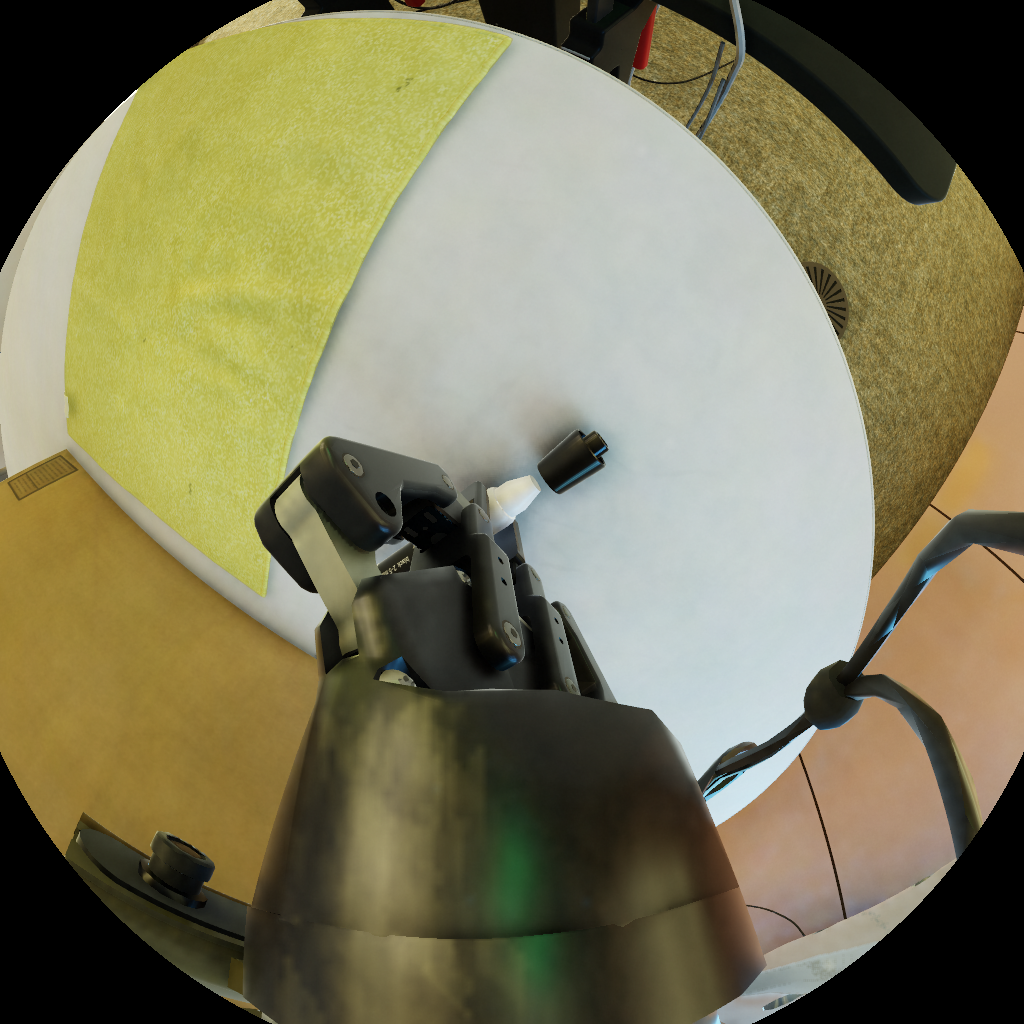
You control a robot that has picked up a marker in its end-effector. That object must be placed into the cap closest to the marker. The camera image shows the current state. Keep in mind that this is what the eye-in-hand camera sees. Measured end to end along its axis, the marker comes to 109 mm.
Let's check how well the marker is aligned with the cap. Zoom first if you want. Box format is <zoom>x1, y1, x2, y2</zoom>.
<zoom>450, 420, 560, 530</zoom>
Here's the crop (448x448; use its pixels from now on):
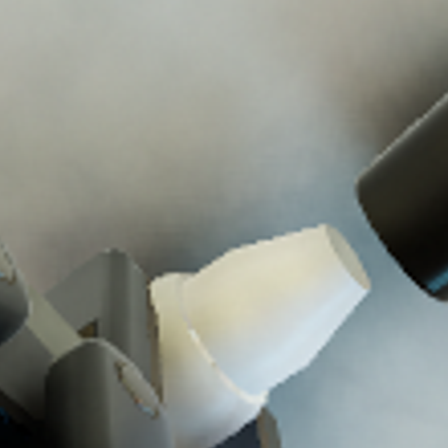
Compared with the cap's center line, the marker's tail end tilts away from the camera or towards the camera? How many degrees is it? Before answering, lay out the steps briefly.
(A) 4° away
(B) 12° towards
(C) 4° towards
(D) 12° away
Leading end at (347,257)
20 mm back along its center line: (193,356)
If it were straight, that would be at (205,364)
The difference has a component of 5.5 px towards the camera
At about 3.64 px/mm, that's 5.5 / 3.64 = 1.5 mm
Its tail end leans asin(1.5 / 20) = 4° that way, so its leading end points away from the camera
So: C
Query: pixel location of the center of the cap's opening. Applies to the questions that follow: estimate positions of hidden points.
(404,240)
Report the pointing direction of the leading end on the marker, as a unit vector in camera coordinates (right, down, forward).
[0.81, -0.51, -0.30]
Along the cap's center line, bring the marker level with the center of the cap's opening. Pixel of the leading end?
(388,226)
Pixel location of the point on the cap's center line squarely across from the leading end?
(363,270)
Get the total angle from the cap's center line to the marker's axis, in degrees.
6°
